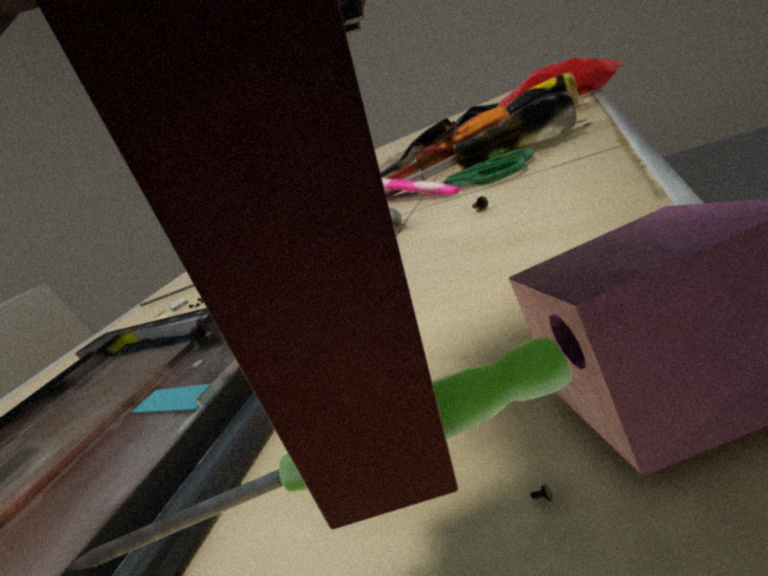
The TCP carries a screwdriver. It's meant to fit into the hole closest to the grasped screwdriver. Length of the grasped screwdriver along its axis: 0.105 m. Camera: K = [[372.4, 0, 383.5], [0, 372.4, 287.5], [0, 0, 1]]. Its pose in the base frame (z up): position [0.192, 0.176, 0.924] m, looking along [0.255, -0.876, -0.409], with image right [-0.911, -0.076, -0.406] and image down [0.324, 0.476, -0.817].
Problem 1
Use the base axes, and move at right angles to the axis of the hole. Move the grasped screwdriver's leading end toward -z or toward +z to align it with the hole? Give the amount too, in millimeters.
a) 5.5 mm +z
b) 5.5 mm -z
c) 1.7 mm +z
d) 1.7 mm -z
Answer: b
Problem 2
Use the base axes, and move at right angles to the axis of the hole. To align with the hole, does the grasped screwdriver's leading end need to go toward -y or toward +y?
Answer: -y
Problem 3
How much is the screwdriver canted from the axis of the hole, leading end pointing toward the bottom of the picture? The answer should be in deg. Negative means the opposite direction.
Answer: 0
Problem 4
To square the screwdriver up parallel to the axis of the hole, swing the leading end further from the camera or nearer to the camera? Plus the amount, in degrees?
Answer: 0 degrees
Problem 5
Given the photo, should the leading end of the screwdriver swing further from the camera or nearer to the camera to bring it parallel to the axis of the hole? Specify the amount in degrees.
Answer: 0 degrees
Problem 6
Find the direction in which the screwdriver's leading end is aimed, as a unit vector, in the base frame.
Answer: [-0.98, -0.22, -0.01]
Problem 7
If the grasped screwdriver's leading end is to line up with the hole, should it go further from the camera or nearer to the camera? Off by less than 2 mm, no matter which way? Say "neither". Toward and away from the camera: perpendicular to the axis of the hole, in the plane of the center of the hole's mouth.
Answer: further
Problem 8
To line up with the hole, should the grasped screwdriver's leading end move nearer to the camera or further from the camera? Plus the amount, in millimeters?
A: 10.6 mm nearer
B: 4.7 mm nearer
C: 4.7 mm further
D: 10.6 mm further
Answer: D
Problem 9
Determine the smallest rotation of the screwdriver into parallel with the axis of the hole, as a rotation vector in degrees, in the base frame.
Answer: [0, 0, 0]
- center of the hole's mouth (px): (566, 341)
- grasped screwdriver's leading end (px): (559, 358)
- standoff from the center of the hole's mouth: 5.8 mm
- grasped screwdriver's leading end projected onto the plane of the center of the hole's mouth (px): (589, 345)
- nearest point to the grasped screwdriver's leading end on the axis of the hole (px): (540, 352)
